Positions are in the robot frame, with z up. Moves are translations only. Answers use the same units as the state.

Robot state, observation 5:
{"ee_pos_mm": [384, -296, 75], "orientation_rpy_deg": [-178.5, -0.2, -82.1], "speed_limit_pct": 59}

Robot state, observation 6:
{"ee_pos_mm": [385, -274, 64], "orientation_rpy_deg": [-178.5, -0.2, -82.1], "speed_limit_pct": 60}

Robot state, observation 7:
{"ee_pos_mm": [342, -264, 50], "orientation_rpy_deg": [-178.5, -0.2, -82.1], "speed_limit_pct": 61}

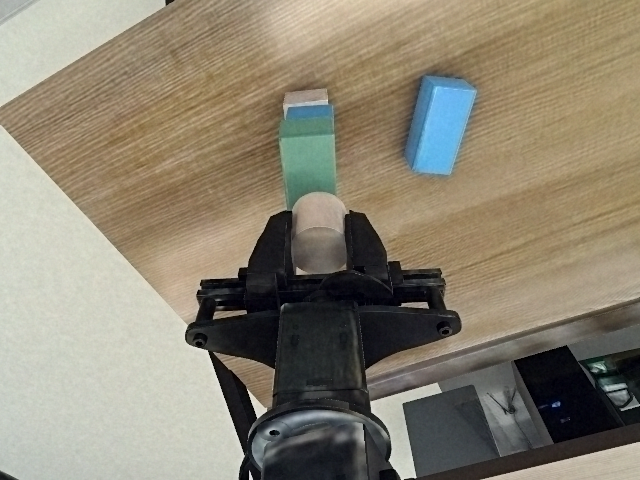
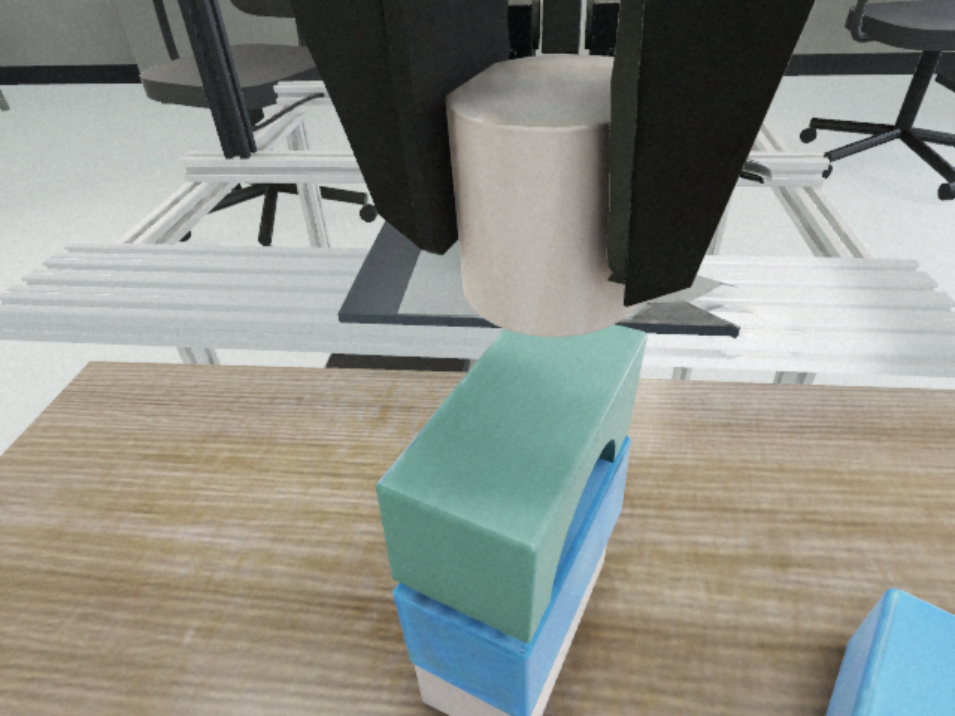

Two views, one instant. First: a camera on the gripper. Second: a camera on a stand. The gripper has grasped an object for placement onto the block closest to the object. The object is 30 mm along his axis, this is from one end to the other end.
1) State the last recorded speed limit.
61%
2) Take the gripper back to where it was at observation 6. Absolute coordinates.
[385, -274, 64]
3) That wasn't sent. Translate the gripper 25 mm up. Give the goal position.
[342, -264, 75]
